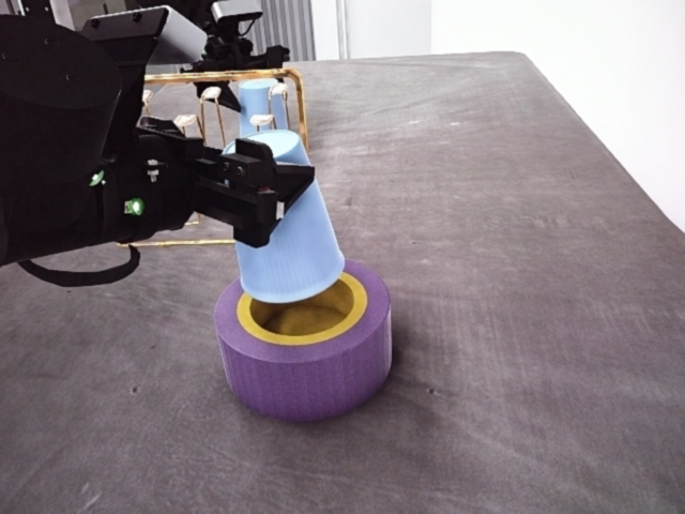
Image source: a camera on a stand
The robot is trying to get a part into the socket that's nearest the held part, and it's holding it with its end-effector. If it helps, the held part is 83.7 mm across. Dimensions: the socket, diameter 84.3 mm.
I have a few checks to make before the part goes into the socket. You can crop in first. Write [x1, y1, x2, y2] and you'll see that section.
[170, 140, 410, 380]
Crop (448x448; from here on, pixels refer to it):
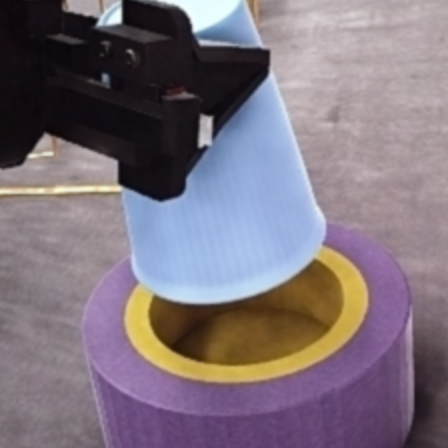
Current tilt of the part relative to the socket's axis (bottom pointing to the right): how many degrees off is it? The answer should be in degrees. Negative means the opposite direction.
6
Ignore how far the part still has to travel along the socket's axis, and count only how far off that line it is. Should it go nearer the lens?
Yes
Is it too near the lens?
No
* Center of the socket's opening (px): [246, 301]
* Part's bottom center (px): [229, 242]
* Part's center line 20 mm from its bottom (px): [219, 203]
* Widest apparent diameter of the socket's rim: 197 px
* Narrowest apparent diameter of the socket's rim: 116 px
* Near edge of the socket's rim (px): [254, 364]
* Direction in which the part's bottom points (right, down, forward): [0.16, 0.82, 0.55]
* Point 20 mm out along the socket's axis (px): [241, 263]
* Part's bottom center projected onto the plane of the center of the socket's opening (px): [235, 290]
